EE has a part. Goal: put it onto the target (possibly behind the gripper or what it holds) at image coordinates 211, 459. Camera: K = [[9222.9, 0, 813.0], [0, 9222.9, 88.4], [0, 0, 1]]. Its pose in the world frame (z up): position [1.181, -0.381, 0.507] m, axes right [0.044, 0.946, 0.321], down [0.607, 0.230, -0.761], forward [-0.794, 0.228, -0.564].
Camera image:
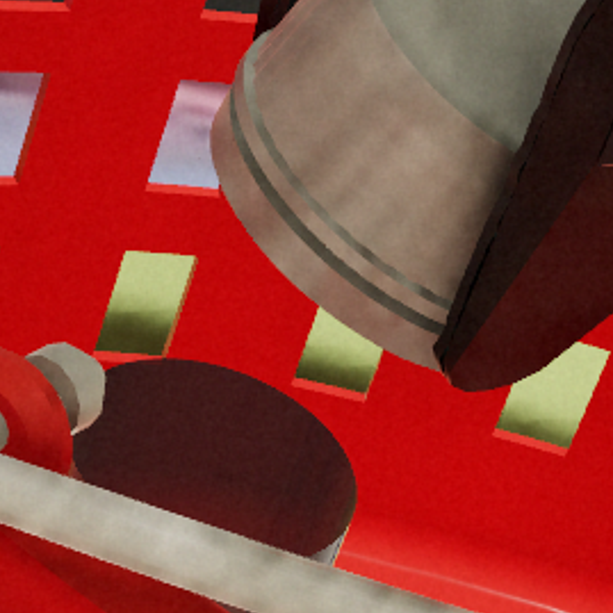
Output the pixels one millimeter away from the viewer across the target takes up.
8.6

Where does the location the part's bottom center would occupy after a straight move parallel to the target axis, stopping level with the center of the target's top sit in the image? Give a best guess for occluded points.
(297, 428)

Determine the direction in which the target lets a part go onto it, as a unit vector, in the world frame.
[0.00, 0.00, -1.00]

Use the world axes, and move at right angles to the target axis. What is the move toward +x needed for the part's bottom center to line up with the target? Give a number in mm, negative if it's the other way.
5.7

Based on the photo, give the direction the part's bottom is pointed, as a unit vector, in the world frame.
[0.06, -0.29, -0.95]

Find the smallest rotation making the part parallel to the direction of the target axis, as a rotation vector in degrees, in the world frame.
[17, 3, 0]

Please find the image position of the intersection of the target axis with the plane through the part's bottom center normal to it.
(287, 263)

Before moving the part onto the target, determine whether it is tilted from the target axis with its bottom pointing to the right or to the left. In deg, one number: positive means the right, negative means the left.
-16

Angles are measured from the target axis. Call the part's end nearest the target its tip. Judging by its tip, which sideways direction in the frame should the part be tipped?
Right

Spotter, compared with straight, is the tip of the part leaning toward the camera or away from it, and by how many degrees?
Toward the camera, 7°

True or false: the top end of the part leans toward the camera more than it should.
False

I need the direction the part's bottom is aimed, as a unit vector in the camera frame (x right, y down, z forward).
[-0.58, 0.69, 0.43]

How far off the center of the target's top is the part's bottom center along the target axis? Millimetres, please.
18.7 mm

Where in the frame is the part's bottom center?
(374, 234)

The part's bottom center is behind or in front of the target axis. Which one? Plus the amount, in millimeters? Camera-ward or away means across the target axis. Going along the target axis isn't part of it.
Behind, 7.0 mm

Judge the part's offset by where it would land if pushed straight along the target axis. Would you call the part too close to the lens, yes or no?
No

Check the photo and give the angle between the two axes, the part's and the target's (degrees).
17°
